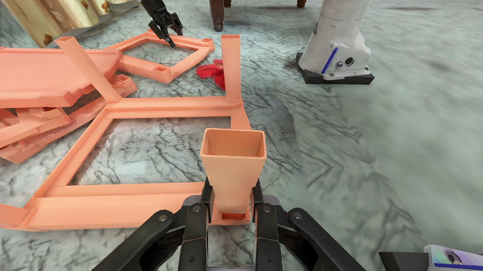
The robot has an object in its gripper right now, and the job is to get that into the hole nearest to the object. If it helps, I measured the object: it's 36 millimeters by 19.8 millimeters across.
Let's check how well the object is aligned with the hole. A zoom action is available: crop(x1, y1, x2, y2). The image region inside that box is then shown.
crop(180, 140, 280, 240)
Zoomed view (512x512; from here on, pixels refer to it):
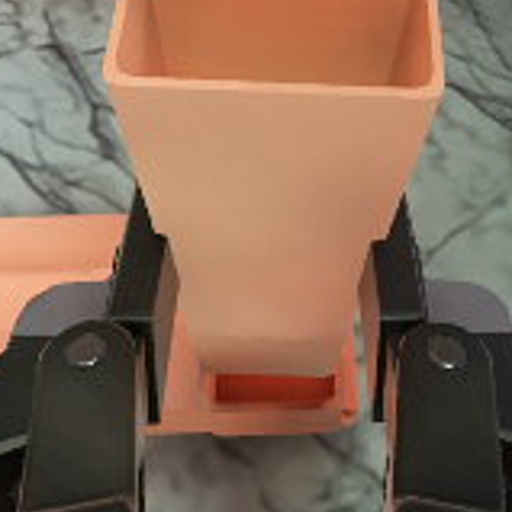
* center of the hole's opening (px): (271, 363)
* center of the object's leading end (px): (269, 335)
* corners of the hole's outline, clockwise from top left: (207, 326), (335, 322), (338, 401), (203, 406)
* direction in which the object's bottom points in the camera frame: [-0.05, 0.60, 0.80]
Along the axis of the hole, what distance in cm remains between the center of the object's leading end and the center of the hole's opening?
Can't tell exactly from nearly end-on: roughly 0.30 to 2.80 cm. A look from the side would help.
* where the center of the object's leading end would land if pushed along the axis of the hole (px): (270, 344)
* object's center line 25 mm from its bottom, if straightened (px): (264, 309)
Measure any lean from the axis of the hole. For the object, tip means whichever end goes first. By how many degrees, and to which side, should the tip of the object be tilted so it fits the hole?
3° to the right
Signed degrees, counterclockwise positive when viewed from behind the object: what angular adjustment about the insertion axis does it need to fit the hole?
+3
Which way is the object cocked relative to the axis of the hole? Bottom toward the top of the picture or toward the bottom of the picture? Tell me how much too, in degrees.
2° up
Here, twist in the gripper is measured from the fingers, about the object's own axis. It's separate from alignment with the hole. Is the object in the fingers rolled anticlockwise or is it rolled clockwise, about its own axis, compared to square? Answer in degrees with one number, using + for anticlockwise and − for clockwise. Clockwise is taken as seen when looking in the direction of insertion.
-2
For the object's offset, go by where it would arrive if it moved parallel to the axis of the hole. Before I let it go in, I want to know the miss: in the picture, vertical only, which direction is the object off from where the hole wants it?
Up
